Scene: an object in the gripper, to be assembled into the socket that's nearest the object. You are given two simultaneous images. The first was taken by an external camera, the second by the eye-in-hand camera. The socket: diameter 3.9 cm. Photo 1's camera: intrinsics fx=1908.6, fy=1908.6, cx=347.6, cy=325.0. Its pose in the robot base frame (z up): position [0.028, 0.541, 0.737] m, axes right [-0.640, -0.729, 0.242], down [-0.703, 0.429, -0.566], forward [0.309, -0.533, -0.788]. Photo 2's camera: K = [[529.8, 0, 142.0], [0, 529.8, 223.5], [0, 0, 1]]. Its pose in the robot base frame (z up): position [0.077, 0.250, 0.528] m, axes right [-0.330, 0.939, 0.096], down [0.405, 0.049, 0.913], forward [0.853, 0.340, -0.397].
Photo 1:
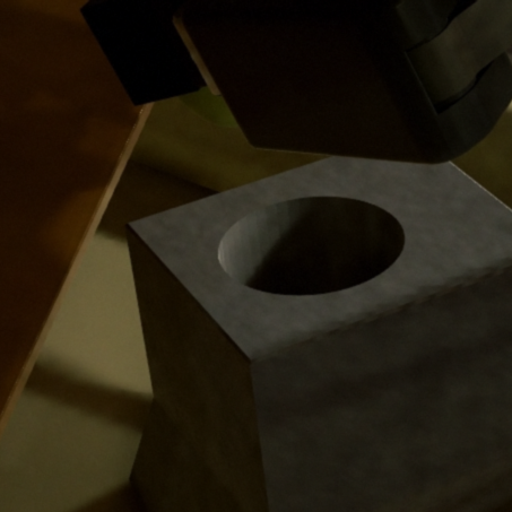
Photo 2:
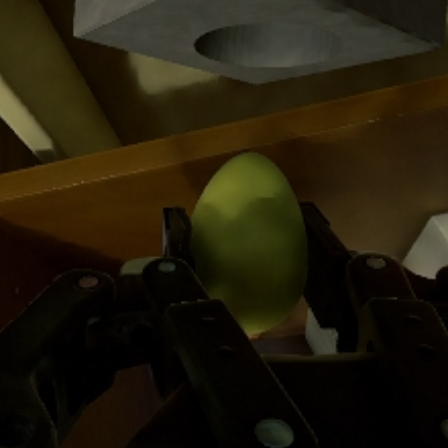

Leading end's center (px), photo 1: (235, 122)
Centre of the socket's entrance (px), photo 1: (311, 243)
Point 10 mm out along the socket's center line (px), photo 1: (307, 202)
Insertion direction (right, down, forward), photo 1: [0.08, 0.83, 0.56]
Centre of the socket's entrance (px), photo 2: (267, 48)
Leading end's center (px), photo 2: (251, 152)
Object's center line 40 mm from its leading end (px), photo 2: (242, 286)
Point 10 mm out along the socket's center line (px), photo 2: (264, 85)
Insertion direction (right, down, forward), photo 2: [0.07, -1.00, -0.04]
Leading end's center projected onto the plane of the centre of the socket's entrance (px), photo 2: (257, 62)
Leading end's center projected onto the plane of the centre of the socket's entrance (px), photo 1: (249, 233)
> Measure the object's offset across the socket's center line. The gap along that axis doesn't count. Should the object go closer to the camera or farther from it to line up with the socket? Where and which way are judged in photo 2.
Closer
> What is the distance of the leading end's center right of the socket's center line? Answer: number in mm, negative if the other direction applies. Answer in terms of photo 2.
-2
